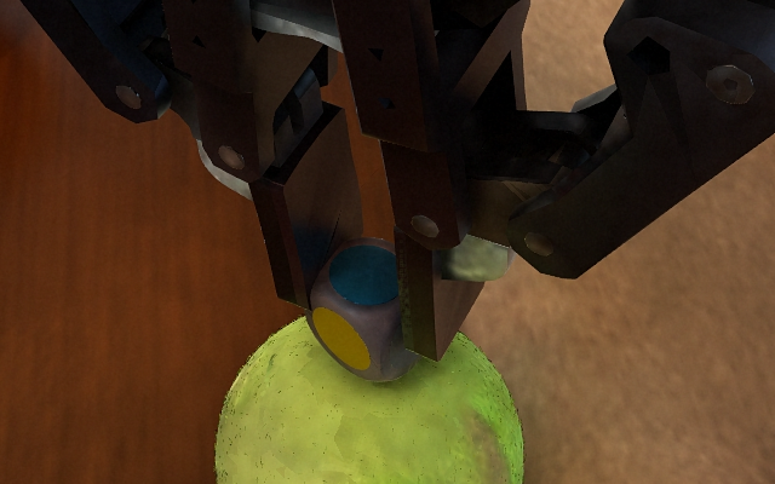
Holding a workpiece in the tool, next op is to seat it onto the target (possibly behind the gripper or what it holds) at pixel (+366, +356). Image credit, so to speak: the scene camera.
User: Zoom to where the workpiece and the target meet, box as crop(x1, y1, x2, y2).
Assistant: crop(280, 250, 480, 450)
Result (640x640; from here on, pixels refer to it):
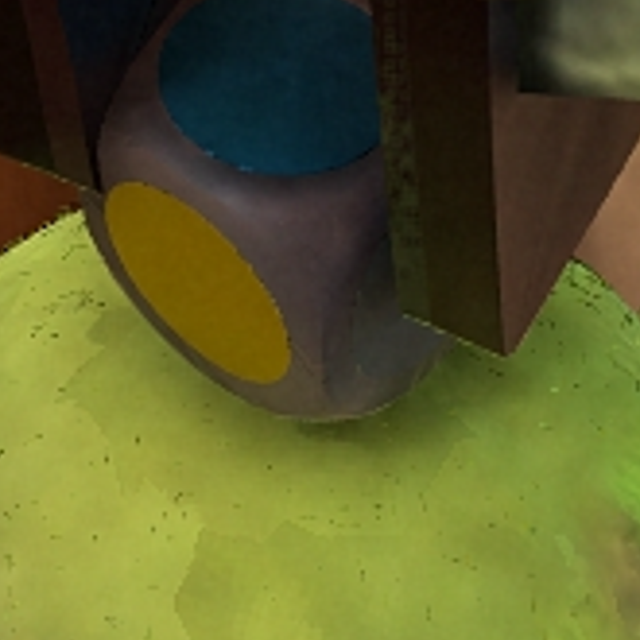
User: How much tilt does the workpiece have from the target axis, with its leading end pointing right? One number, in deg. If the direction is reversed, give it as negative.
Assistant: 0
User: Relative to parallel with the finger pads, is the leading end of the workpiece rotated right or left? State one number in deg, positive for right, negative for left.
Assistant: +1
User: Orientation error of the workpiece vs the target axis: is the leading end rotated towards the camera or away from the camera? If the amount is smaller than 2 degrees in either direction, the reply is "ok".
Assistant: ok
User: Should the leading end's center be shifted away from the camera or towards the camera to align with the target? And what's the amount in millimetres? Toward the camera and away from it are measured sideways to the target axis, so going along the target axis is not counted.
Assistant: 2.9 mm towards
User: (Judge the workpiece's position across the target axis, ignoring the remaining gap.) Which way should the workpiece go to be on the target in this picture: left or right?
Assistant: left
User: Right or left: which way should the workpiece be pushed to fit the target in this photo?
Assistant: It should be pushed to the left.
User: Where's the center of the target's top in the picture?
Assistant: (278, 340)
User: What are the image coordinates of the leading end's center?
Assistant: (313, 289)
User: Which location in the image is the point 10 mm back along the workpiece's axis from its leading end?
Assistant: (308, 183)
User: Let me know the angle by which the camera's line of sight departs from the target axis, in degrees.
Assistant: 39
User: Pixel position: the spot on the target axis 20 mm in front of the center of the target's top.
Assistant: (267, 117)
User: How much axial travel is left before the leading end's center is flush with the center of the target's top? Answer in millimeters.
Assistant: 1.1 mm
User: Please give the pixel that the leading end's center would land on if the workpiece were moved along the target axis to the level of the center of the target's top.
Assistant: (314, 301)
